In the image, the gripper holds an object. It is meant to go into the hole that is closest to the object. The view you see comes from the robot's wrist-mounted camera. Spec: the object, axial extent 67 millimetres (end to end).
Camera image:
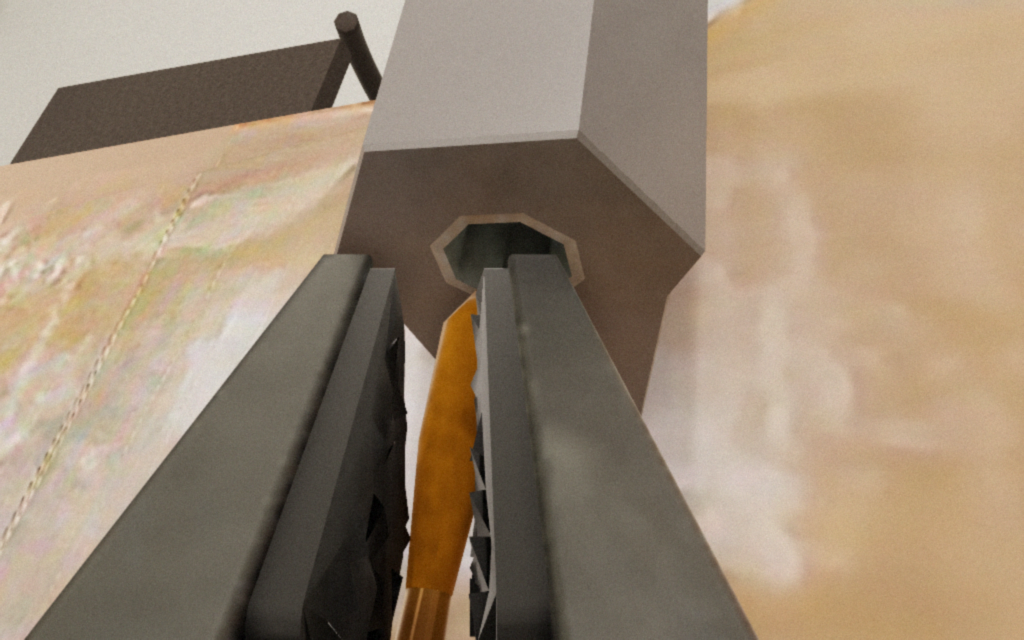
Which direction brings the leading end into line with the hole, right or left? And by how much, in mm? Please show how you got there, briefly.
Leading end at (482, 283), hole at (507, 262)
Gap along the axis ≈ 0.4 mm
Pushed straight in, it lands at (483, 280)
Its miss has a component of 21.2 px left
Scale that way ≈ 10.25 px/mm
Offset = 21.2 / 10.25 = 2.1 mm
Answer: 2.1 mm right
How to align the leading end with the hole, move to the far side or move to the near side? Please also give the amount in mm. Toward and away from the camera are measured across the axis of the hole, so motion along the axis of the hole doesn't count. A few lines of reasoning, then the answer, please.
Leading end at (482, 283), hole at (507, 262)
Gap along the axis ≈ 0.4 mm
Pushed straight in, it lands at (483, 280)
Its miss has a component of 21.5 px to the far side
Scale that way ≈ 6.06 px/mm
Offset = 21.5 / 6.06 = 3.5 mm
Answer: 3.5 mm to the near side
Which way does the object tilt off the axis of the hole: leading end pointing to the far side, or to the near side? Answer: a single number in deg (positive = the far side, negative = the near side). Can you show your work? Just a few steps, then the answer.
If it were straight, the object would be seen about 55° from end-on
It's seen about 62° from end-on
Its rear end leans 62 - 55 = 7° to the far side, so its leading end points to the near side
Answer: -7
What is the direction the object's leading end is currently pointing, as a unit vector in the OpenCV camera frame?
[0.14, -0.89, 0.44]
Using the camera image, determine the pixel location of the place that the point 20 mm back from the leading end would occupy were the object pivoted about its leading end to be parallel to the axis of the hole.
(450, 468)
